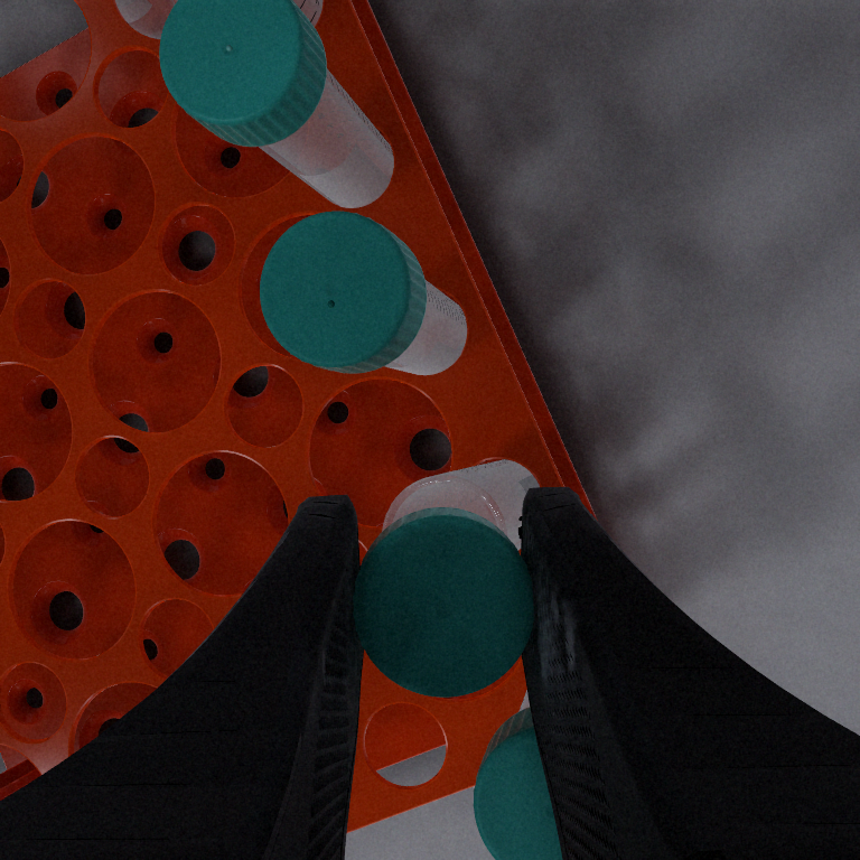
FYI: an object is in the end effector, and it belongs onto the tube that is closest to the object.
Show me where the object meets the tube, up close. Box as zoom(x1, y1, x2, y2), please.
zoom(240, 400, 600, 760)
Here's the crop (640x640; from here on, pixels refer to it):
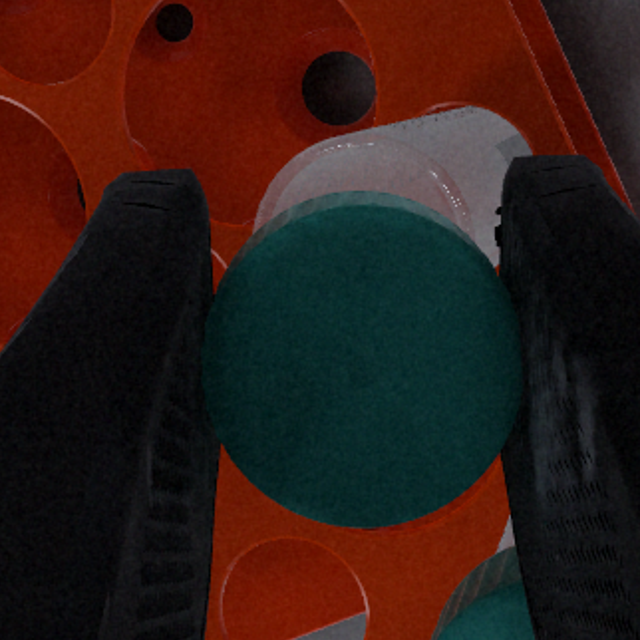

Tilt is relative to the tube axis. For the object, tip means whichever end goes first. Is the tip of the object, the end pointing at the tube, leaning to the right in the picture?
No

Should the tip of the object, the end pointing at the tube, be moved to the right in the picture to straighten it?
Yes

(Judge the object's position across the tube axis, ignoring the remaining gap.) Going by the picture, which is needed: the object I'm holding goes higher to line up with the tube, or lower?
higher

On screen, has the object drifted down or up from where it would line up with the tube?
Down
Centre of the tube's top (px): x=362, y=246
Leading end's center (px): x=359, y=342
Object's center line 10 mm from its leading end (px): x=363, y=366
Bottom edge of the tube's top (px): x=362, y=361
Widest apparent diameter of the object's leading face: 307 px
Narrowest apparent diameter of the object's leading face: 303 px
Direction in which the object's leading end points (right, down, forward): [-0.01, 0.01, 1.00]

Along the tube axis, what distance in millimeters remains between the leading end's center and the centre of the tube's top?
Hard to tell from nearly end-on: about 0 to 14 mm. A side view would settle it.
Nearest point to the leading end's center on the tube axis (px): x=348, y=254
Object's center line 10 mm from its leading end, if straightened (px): x=330, y=367
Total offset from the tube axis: 6.2 mm
